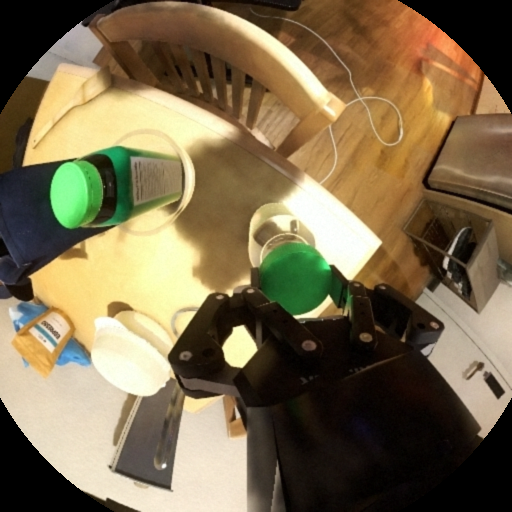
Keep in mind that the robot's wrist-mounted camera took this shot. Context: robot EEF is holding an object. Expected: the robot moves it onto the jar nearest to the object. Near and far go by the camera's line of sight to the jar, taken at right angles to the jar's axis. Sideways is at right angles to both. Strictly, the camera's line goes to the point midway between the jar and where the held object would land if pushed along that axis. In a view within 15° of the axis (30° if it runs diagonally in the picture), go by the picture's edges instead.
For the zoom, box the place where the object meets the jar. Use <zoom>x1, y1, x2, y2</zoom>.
<zoom>210, 190, 360, 340</zoom>
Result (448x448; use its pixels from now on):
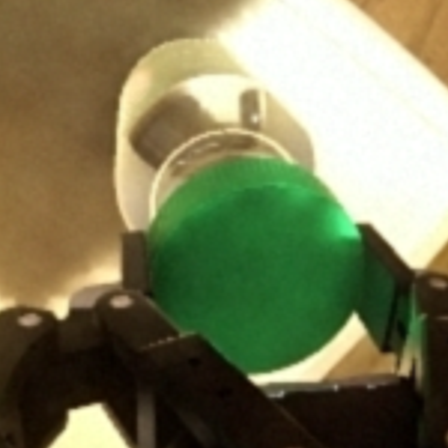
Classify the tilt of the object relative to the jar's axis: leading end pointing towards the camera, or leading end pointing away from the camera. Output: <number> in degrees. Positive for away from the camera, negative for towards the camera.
-1
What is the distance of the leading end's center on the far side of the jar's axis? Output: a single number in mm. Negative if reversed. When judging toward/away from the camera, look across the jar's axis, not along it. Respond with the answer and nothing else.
-3
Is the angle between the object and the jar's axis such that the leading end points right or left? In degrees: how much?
left, 1°
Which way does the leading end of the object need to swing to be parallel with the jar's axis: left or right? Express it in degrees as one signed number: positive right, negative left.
+1
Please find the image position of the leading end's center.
(248, 257)
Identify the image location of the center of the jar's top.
(229, 208)
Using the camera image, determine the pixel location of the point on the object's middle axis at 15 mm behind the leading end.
(259, 285)
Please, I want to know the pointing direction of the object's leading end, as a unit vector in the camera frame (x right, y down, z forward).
[-0.03, -0.39, 0.92]
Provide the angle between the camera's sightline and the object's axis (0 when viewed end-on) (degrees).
31°
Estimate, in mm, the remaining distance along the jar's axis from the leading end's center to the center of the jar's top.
40 mm
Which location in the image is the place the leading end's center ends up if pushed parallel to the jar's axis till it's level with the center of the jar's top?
(227, 200)
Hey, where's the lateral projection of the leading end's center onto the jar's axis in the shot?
(250, 267)
